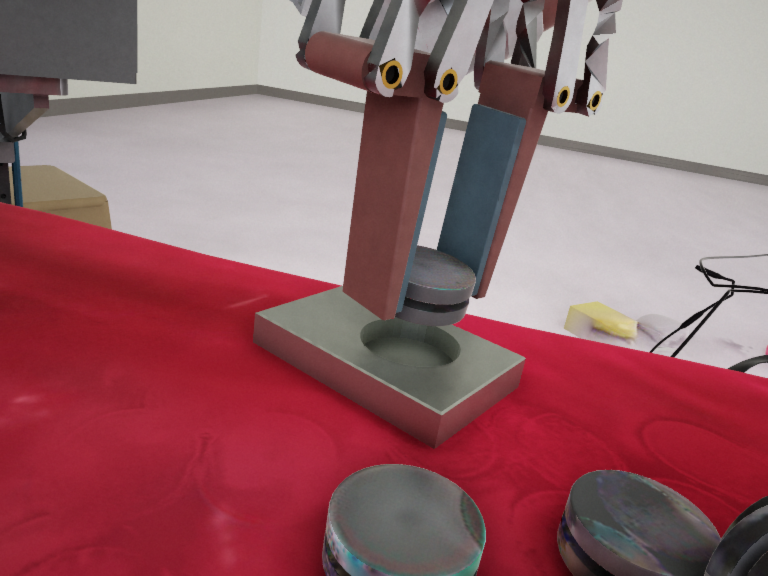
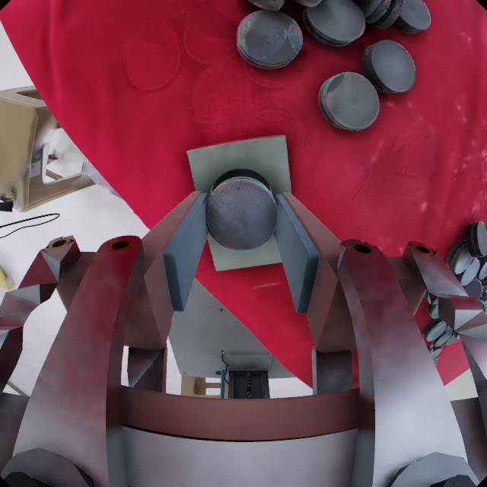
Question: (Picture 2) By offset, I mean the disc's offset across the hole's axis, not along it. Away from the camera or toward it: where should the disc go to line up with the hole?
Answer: Toward it

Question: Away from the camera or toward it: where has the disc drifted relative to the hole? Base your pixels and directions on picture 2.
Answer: Away from it

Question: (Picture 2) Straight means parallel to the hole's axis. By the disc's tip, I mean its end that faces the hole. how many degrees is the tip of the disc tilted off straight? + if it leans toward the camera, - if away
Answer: -6°
